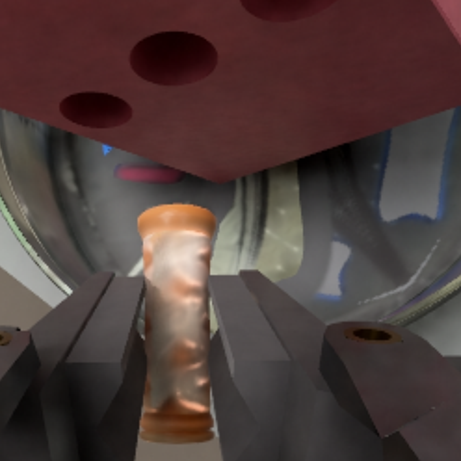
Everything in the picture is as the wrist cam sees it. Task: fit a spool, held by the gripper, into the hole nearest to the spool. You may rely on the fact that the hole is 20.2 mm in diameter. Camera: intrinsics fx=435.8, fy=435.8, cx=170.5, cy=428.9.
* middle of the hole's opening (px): [173, 61]
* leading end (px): [176, 218]
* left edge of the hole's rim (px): [129, 61]
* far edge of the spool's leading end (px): [176, 232]
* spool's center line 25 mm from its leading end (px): [177, 321]
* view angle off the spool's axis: 71 degrees
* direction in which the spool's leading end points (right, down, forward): [0.00, -0.99, -0.11]
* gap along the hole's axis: 32.9 mm
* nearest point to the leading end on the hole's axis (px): [174, 216]

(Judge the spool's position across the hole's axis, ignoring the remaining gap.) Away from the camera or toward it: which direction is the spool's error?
Away from the camera.

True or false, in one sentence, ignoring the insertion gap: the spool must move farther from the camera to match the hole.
False, it must not move farther from the camera.

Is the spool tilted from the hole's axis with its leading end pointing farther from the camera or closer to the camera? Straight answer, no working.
farther

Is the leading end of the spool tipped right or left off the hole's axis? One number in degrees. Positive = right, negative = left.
0

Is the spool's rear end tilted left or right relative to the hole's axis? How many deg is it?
0 degrees
